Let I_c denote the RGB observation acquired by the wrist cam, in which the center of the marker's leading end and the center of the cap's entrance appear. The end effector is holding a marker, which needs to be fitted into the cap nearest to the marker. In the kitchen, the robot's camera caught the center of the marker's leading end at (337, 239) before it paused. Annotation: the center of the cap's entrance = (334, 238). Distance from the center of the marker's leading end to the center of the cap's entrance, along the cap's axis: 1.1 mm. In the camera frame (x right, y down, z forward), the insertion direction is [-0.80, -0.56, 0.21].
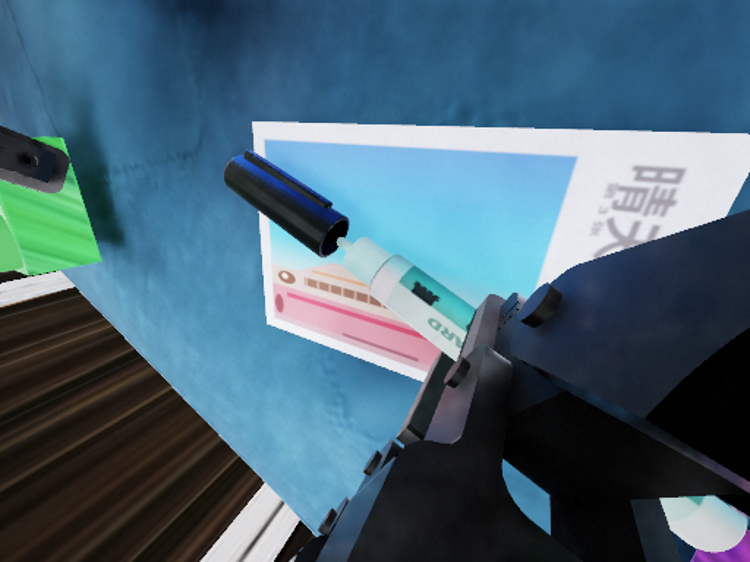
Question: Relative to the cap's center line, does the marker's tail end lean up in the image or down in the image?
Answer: down
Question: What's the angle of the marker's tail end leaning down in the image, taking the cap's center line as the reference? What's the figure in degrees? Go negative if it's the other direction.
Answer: 2
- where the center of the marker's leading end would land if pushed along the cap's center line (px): (335, 237)
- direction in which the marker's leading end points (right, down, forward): [-0.77, -0.59, 0.25]
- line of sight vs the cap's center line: 67 degrees
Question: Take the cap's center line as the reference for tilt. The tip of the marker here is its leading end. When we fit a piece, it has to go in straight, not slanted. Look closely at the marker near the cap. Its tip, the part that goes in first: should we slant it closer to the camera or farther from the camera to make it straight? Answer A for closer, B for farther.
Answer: A
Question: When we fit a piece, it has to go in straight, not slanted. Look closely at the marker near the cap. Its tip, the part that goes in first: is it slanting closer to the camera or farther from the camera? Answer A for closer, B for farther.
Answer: B
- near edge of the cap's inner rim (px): (327, 233)
